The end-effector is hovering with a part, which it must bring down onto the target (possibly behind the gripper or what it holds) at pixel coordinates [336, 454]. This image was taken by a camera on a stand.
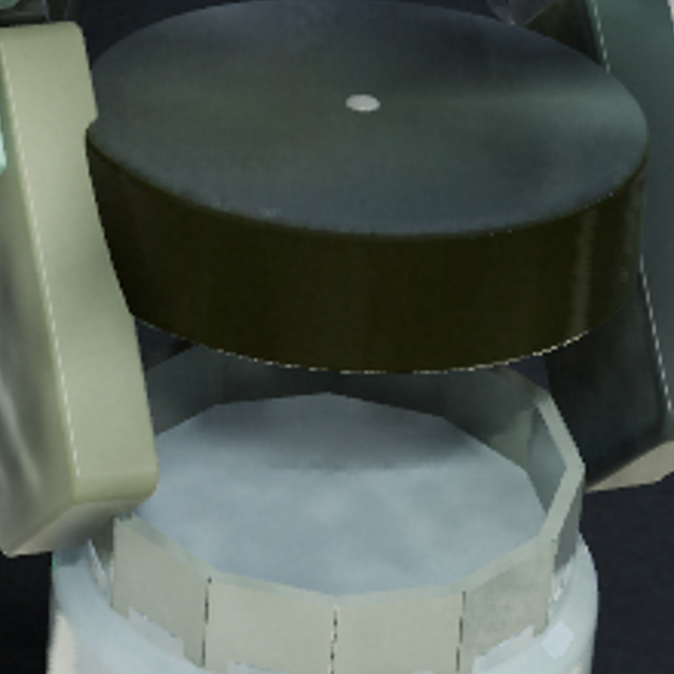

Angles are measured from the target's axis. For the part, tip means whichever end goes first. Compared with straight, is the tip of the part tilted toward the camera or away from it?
The tip is tilted 10° toward the camera.

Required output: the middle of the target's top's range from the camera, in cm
54.4 cm

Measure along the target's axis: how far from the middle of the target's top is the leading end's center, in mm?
11.5 mm

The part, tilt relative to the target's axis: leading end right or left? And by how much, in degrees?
1° right

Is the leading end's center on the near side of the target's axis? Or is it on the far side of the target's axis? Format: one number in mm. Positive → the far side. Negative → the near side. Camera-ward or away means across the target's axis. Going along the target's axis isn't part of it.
10.9

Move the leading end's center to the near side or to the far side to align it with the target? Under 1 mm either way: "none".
near side

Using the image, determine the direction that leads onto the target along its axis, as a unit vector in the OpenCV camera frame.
[-0.06, 0.79, 0.61]

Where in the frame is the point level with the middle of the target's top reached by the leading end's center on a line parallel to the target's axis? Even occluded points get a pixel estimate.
(341, 372)

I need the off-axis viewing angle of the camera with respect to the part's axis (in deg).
65

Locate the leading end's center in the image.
(352, 251)

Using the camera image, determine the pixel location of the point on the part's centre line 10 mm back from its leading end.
(360, 132)
